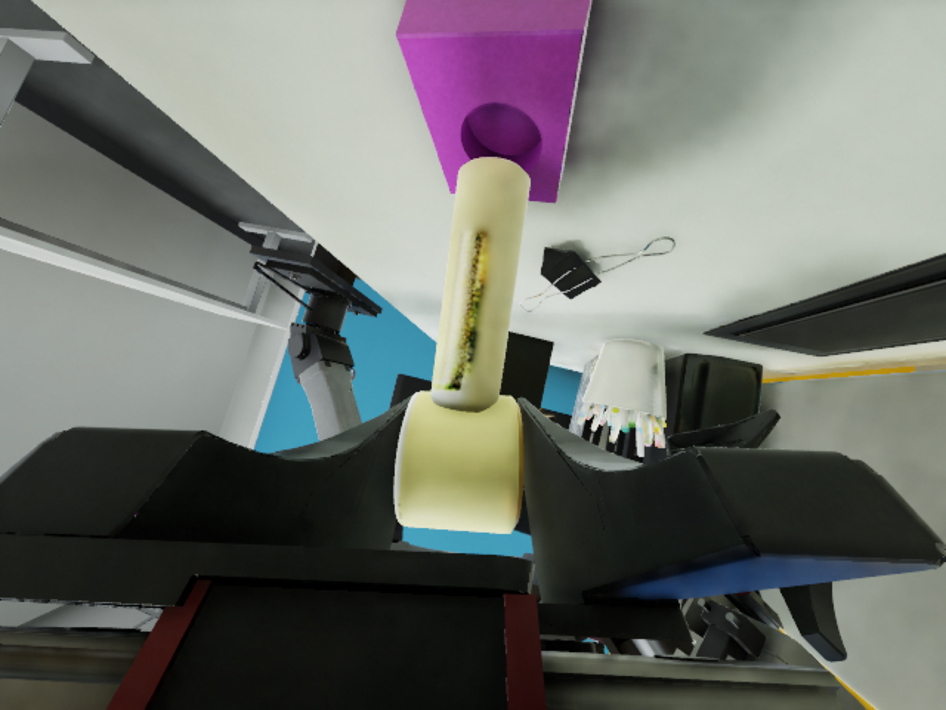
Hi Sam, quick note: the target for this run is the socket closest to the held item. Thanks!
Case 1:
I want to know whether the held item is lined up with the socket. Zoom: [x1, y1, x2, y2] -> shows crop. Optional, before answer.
[280, 50, 670, 440]
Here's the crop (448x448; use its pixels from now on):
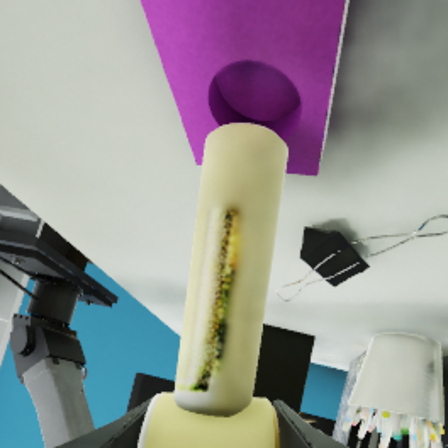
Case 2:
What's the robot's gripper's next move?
Tilt the held item's rear end 9° left and 12° toward the camera, pivoting on its leading end. Shift the held item 3 mm toward the camera. Then slide it straight in.
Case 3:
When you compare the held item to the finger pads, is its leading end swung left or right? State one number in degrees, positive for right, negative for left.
4
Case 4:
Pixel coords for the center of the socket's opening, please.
x=253, y=108
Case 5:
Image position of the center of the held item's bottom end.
x=245, y=142
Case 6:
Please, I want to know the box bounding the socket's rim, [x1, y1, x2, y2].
[208, 60, 301, 145]
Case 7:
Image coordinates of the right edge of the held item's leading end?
x=283, y=147
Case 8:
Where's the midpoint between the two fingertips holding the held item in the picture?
x=215, y=395
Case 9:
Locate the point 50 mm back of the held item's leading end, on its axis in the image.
x=233, y=279
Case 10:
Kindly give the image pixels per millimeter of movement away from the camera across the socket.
2.3
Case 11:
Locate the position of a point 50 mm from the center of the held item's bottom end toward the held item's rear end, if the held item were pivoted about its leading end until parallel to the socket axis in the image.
x=214, y=268
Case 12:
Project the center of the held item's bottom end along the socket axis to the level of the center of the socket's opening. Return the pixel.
x=252, y=114
